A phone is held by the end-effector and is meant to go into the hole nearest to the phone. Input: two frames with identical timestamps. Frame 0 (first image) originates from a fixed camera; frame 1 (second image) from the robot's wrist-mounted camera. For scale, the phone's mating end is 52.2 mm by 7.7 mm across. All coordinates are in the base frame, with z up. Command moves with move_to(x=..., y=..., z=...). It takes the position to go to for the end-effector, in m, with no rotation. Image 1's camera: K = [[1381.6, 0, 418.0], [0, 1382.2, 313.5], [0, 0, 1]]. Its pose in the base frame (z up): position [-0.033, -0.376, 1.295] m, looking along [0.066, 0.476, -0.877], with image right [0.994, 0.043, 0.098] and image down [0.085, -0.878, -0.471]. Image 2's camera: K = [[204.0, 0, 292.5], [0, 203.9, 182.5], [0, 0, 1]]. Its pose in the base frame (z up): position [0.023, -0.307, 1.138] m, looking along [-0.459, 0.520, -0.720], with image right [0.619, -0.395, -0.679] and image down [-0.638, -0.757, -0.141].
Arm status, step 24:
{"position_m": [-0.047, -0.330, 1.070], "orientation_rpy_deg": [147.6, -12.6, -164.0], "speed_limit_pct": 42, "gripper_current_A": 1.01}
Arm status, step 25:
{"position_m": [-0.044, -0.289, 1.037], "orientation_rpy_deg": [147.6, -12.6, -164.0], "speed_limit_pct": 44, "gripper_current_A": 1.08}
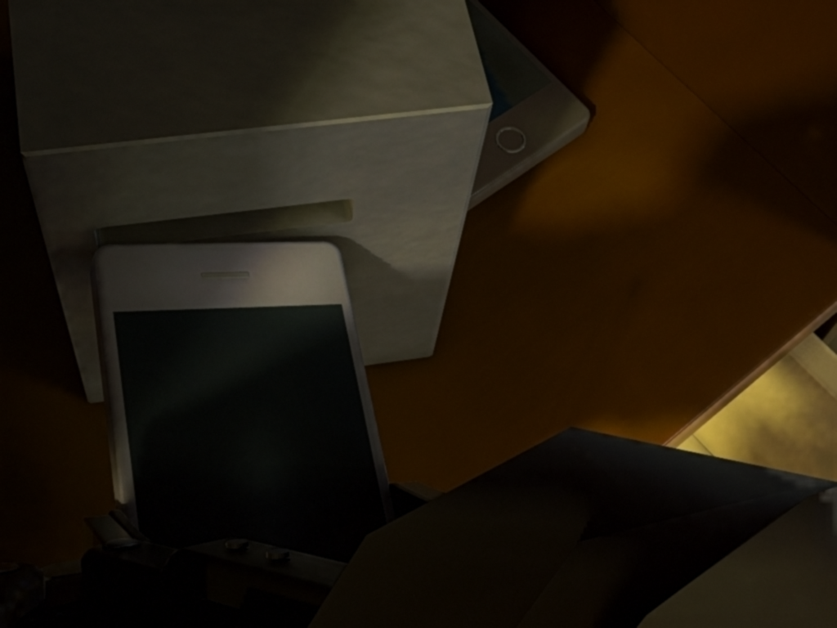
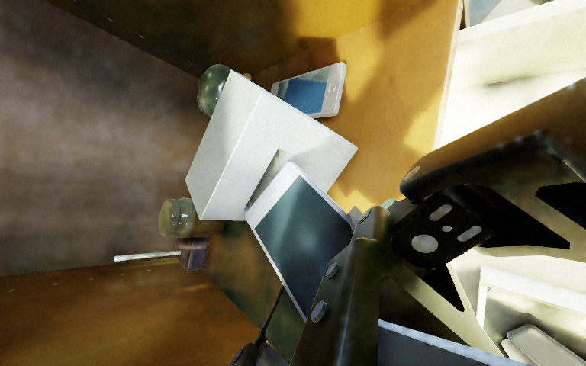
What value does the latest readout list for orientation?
[147.6, -12.6, -164.0]

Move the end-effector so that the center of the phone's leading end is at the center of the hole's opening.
move_to(x=-0.042, y=-0.285, z=1.041)
